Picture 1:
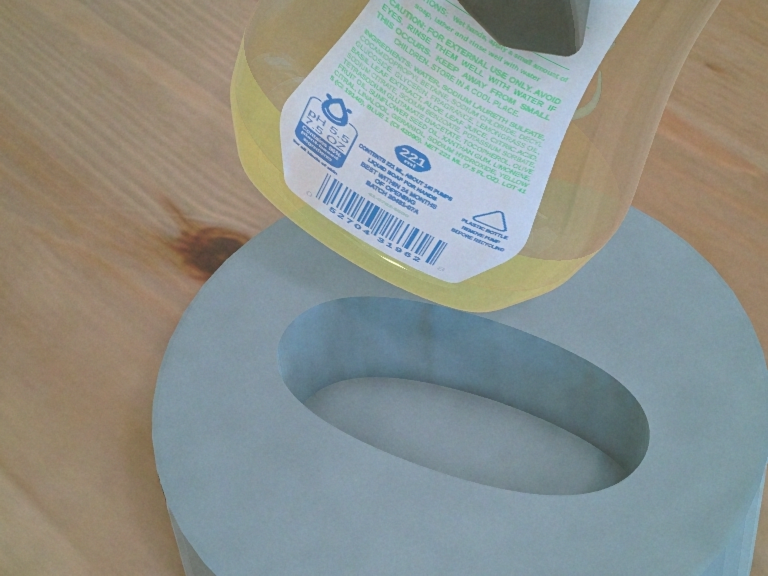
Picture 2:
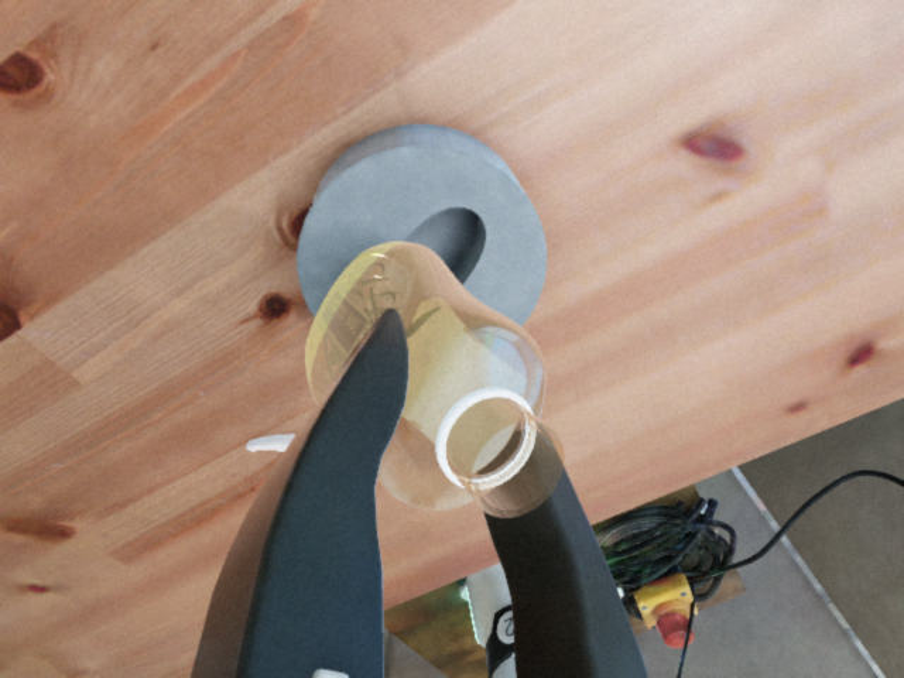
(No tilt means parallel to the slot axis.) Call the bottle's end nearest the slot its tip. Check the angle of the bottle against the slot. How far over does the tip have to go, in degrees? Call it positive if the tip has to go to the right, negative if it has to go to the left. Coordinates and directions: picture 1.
+19°
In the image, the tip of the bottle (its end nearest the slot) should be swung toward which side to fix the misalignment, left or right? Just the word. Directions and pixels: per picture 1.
right
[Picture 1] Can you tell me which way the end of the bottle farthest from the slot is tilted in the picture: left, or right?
Right
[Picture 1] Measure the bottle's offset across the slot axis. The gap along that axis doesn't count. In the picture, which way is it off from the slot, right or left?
left
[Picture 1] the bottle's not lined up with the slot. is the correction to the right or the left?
to the right
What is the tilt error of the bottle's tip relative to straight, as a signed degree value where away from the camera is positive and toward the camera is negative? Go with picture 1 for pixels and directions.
+15°
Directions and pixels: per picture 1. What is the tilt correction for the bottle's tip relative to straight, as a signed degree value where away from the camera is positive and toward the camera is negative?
-15°
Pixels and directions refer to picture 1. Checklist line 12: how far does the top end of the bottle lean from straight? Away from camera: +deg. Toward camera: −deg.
-15°
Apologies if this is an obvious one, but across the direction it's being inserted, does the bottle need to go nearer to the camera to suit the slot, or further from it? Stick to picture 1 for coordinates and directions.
nearer
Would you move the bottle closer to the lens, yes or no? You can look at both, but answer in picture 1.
Yes
